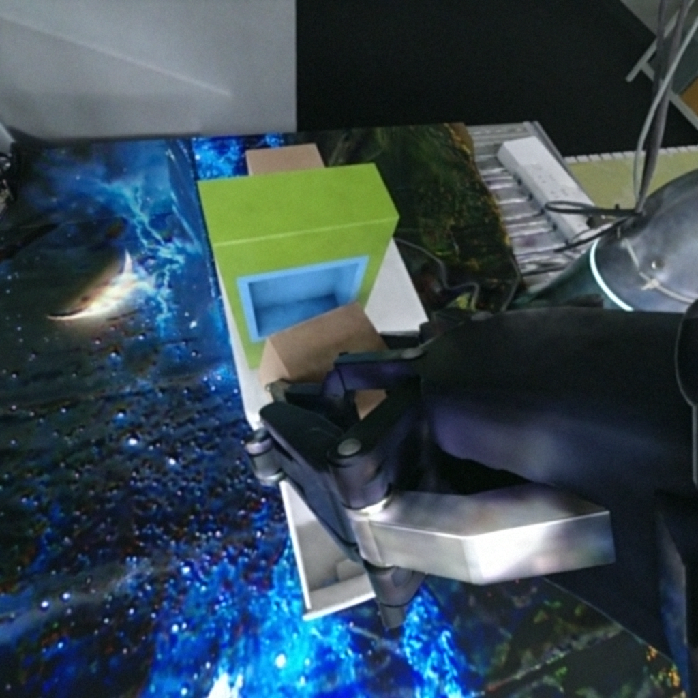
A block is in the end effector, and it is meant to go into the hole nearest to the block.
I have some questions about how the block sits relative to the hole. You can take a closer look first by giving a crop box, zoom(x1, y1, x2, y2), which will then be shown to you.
zoom(140, 200, 380, 440)
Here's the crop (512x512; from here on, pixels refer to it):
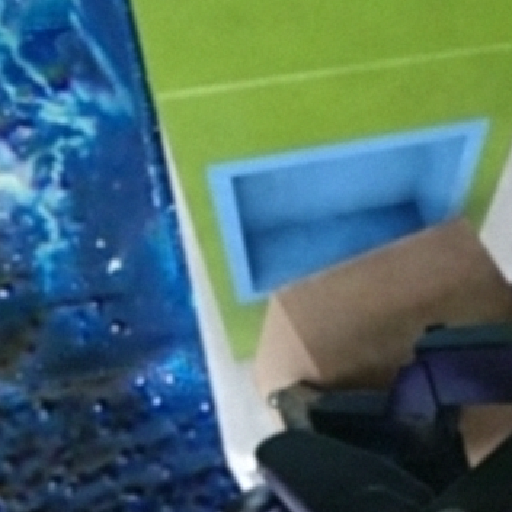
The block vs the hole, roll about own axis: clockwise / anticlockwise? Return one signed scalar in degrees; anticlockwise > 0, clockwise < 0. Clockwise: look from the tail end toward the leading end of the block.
-9
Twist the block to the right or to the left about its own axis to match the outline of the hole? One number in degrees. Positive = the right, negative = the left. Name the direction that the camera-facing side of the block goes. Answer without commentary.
-9
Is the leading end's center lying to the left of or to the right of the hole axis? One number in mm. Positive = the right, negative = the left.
-6.3
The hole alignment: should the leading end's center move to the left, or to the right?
right
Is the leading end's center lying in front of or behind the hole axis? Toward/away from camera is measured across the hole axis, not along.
behind
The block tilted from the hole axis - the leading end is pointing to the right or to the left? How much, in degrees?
13° left
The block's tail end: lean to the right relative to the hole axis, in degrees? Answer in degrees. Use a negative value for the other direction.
13
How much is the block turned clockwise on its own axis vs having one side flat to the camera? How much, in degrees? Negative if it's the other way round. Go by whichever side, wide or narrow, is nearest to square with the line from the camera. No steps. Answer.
23
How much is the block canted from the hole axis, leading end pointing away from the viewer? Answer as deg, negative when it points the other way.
-7
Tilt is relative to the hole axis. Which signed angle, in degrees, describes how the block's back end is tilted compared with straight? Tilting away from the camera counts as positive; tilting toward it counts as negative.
+7°
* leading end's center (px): (350, 299)
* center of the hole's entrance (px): (350, 221)
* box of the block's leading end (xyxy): [249, 212, 464, 377]
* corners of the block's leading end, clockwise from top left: (270, 289), (464, 212), (405, 307), (249, 377)
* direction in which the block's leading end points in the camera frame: [-0.52, -0.83, 0.21]
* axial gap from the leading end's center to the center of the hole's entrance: 17.7 mm
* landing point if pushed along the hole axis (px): (334, 246)
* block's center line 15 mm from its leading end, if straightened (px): (364, 348)
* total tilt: 15°
